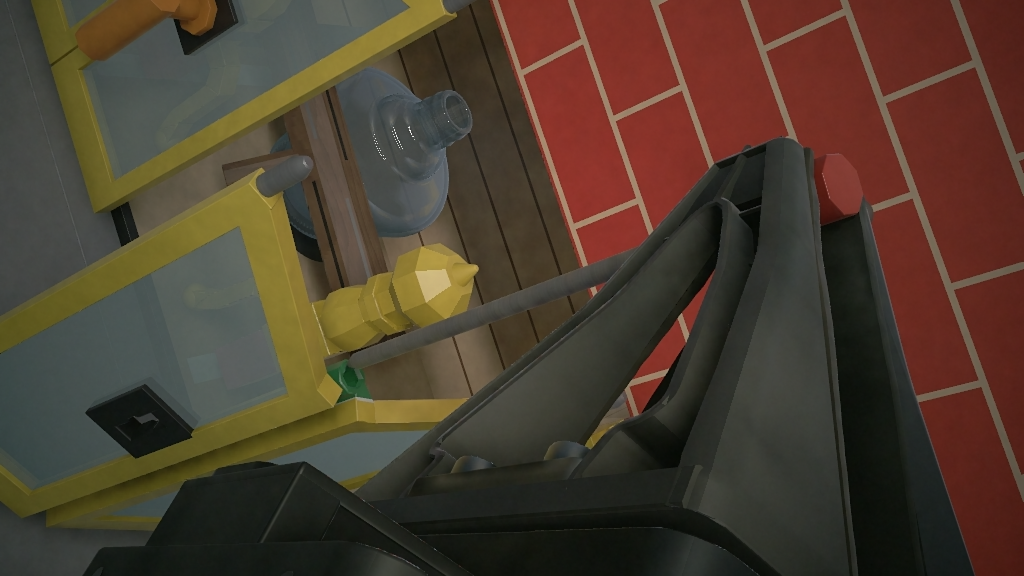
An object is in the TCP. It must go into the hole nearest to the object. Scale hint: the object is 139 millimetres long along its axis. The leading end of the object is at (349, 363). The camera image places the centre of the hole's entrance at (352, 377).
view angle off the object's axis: 32 degrees
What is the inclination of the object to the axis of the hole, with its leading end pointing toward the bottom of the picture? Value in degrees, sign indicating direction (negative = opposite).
0
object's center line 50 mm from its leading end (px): (471, 319)
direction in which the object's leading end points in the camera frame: [-0.62, 0.24, 0.75]
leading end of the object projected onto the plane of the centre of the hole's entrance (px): (344, 366)
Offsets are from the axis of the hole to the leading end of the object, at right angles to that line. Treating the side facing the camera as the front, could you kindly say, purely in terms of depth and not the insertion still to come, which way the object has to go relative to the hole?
Toward the back
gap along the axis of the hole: 1.9 mm
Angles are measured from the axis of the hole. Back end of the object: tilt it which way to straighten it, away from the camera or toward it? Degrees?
Away from the camera, 16°
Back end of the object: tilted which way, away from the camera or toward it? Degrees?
Toward the camera, 16°
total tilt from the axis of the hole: 16 degrees
